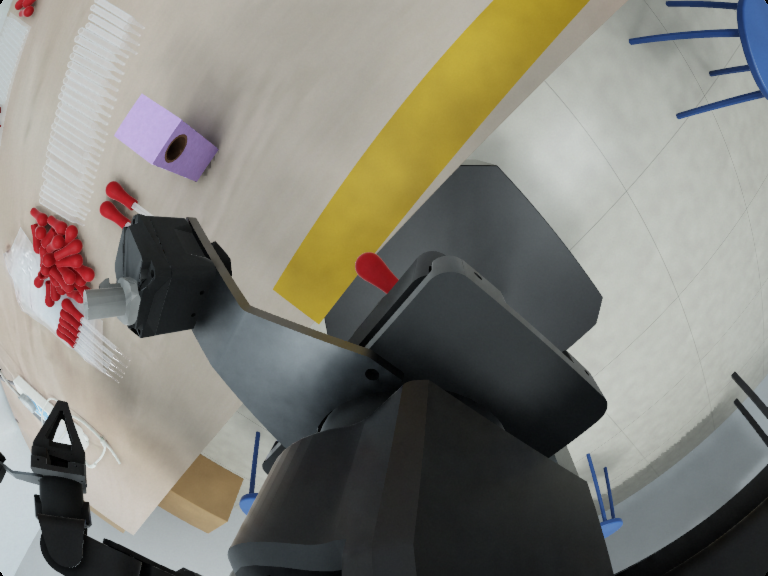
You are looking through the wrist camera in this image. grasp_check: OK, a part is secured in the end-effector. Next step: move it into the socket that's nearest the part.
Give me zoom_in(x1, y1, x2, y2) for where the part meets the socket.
zoom_in(80, 20, 410, 350)
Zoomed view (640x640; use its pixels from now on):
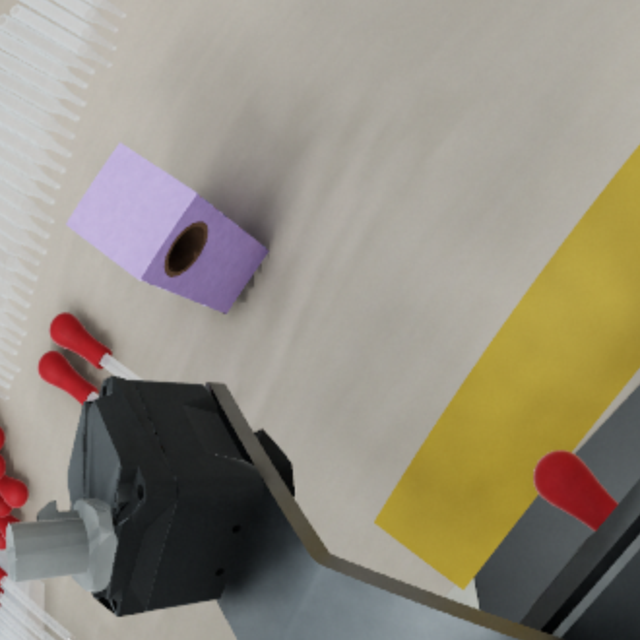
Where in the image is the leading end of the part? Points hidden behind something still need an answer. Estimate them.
[540, 459]
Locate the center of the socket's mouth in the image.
[186, 249]
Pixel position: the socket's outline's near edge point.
[175, 242]
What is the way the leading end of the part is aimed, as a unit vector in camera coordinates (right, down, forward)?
[-0.75, -0.65, 0.08]
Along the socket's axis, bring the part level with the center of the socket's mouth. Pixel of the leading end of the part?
[202, 225]
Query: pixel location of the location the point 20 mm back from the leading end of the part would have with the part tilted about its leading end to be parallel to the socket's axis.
[595, 499]
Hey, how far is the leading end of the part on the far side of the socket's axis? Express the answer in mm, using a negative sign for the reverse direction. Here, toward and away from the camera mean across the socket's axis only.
-0.6
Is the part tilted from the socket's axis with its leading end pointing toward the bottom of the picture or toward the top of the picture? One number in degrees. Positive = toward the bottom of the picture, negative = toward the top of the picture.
-6
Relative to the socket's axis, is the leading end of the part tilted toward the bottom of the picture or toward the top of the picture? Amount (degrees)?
Up, 6°
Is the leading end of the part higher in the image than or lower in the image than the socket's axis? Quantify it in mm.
Higher, 8.7 mm
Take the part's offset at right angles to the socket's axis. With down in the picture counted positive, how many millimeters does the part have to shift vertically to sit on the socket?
8.7 mm
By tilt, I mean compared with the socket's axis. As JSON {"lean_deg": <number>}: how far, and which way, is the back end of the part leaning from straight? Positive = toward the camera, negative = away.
{"lean_deg": 18}
